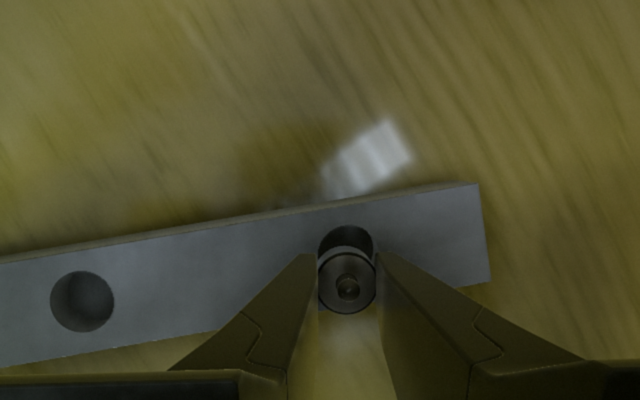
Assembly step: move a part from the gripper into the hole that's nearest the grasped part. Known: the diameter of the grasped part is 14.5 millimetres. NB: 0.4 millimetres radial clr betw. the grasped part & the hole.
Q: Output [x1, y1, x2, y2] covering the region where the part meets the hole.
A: [250, 180, 400, 330]
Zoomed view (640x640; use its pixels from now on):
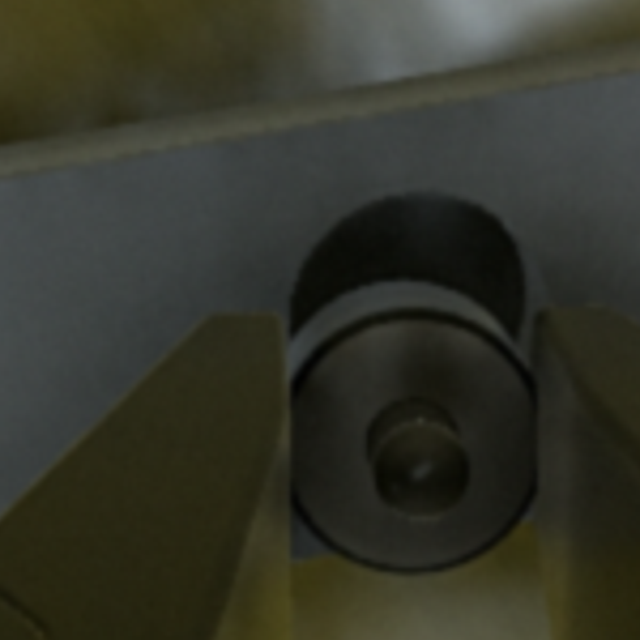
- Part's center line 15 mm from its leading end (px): (423, 479)
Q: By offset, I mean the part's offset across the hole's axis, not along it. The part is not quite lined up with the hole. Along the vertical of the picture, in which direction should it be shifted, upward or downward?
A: Upward
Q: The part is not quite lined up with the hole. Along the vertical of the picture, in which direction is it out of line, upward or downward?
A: Downward
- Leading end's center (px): (400, 404)
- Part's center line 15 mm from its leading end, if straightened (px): (429, 473)
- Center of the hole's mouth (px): (420, 323)
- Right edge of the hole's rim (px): (550, 322)
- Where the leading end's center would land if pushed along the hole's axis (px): (396, 394)
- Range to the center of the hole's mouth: 12.0 cm
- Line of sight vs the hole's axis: 13 deg
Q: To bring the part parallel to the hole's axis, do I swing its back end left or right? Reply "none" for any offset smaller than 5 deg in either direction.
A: none
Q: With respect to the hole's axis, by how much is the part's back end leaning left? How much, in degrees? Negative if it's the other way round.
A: +1
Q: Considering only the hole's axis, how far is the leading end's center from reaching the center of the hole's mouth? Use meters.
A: Hard to tell when looking along the axis: roughly 0.000 to 0.009 m. A side view would help.
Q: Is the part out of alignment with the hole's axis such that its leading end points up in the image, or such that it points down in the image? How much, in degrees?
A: Up, 1 deg
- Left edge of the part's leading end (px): (273, 404)
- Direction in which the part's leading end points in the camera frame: [-0.03, -0.09, 1.00]
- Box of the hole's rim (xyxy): [289, 193, 550, 452]
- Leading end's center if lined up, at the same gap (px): (424, 332)
